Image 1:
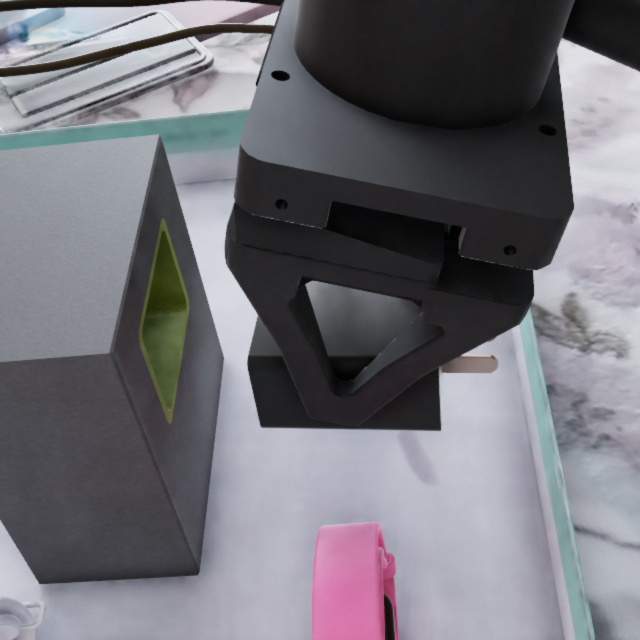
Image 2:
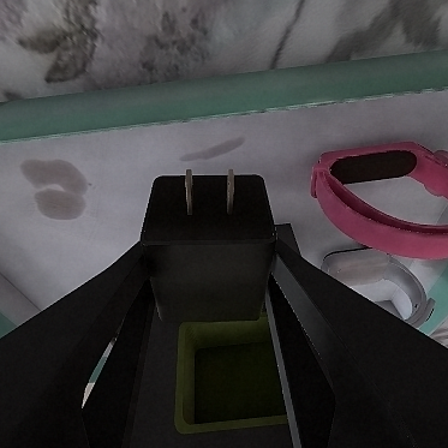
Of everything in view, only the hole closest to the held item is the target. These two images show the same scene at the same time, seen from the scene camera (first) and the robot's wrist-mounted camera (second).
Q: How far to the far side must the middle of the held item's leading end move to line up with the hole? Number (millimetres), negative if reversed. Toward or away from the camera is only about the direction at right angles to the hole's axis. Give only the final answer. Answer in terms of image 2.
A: -22
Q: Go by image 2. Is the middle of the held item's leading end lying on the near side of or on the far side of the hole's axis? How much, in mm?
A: far side, 22 mm
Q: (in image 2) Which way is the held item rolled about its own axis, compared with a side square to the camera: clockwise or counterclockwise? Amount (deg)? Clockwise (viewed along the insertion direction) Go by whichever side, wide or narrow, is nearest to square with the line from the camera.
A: clockwise, 1°
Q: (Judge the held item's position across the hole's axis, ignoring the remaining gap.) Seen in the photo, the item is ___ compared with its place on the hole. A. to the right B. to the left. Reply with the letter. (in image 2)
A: B
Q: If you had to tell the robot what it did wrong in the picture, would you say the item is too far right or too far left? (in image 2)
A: I'd say it's too far left.
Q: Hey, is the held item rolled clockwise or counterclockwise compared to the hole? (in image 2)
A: clockwise
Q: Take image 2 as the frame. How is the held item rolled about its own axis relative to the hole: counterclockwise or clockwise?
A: clockwise
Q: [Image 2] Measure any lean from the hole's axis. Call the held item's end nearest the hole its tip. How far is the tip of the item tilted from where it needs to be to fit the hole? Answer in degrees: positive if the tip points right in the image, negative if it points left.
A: -6°
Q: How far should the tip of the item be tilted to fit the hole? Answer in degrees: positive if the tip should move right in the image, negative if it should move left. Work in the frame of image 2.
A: +6°
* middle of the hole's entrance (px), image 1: (166, 319)
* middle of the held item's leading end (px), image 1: (264, 347)
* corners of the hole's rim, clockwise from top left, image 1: (163, 225), (187, 305), (170, 416), (140, 335)
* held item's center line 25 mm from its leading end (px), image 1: (349, 348)
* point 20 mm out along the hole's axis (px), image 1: (238, 313)
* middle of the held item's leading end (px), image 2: (210, 284)
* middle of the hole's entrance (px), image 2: (235, 364)
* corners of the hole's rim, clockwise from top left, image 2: (185, 325), (277, 315), (299, 413), (181, 425)
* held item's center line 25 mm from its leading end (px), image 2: (209, 251)
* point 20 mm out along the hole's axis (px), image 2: (232, 347)
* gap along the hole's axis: 23 mm
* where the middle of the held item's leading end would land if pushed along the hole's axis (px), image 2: (215, 307)
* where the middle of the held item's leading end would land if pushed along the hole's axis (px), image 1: (186, 354)
